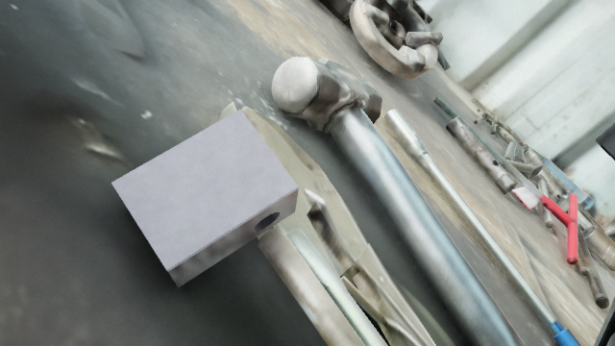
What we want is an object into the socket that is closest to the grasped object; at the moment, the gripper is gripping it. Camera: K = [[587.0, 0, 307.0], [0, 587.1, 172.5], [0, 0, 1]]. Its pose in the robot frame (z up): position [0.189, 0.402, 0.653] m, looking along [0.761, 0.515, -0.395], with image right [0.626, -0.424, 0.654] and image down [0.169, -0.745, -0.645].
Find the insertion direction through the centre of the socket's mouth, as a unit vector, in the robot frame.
[-0.28, 0.96, 0.00]
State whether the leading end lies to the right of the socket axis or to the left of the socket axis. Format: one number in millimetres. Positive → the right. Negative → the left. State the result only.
-2.0
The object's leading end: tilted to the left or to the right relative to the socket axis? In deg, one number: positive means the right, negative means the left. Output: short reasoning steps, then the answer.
Leading end at (267,234)
30 mm back along its center line: (317,304)
If it were straight, that would be at (317,304)
The difference has a component of 0.2 px to the left
At about 2.98 px/mm, that's 0.2 / 2.98 = 0.1 mm
Its back end leans asin(0.1 / 30) = 0° that way
Final answer: 0
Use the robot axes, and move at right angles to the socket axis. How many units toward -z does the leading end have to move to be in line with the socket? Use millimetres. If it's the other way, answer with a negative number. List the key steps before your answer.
Move to the right ≈ 2.0 mm, along [0.49, 0.14, 0.86]
Move further from the camera ≈ -7.5 mm, along [0.82, 0.24, -0.51]
z: 2.0 × 0.86 + -7.5 × -0.51 = 5.5 mm
Final answer: -5.5
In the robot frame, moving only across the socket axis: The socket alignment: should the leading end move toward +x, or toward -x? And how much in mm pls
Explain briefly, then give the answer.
Move to the right ≈ 2.0 mm, along [0.49, 0.14, 0.86]
Move further from the camera ≈ -7.5 mm, along [0.82, 0.24, -0.51]
x: 2.0 × 0.49 + -7.5 × 0.82 = -5.2 mm
Final answer: 5.2 mm -x
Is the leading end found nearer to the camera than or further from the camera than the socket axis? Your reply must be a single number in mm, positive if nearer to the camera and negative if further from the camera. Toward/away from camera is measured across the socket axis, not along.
-7.5
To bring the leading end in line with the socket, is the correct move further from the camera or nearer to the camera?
Nearer
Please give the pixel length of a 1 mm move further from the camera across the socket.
0.8
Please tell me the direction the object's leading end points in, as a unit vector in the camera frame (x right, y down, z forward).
[-0.58, -0.77, 0.28]
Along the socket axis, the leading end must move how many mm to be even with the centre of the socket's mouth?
1.9 mm
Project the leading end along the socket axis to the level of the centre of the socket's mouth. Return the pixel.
(264,229)
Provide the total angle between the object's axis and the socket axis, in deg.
0
